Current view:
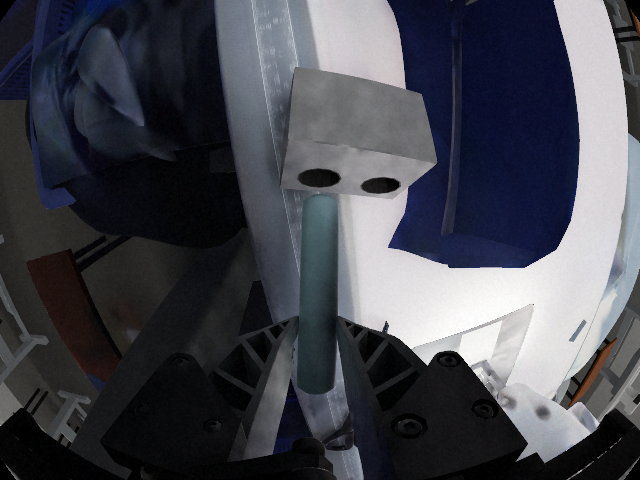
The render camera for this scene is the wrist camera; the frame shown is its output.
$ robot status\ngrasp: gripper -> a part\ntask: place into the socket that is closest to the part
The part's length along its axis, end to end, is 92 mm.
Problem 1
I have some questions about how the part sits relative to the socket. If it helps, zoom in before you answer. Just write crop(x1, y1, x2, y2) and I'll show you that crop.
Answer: crop(170, 110, 390, 330)
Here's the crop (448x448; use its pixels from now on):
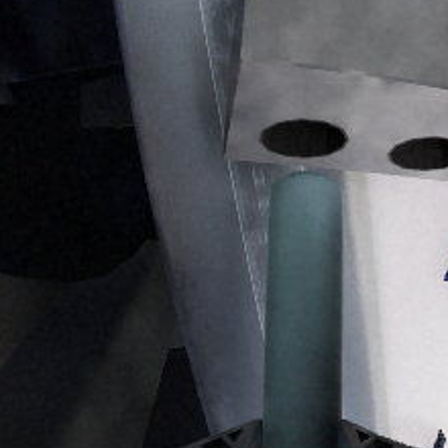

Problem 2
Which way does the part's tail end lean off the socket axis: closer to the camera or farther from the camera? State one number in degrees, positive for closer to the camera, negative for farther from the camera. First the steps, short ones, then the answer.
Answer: If it were straight, the part would be seen about 68° from end-on
It's seen about 68° from end-on
Its tail end leans 68 - 68 = 0°
Final answer: 0

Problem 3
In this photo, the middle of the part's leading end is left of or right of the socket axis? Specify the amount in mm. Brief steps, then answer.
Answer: Leading end at (306, 179), socket at (303, 139)
Gap along the axis ≈ 8.4 mm
Pushed straight in, it lands at (306, 148)
Its miss has a component of 3.1 px right
Scale that way ≈ 4.11 px/mm
Offset = 3.1 / 4.11 = 0.8 mm
Final answer: Right, 0.8 mm

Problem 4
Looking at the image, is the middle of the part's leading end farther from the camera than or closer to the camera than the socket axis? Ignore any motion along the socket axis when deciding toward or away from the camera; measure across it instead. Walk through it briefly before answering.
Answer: Leading end at (306, 179), socket at (303, 139)
Gap along the axis ≈ 8.4 mm
Pushed straight in, it lands at (306, 148)
Its miss has a component of 8.6 px farther from the camera
Scale that way ≈ 1.79 px/mm
Offset = 8.6 / 1.79 = 4.8 mm
Final answer: Farther
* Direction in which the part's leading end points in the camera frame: [0.02, -0.97, 0.23]
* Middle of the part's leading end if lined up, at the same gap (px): (303, 172)
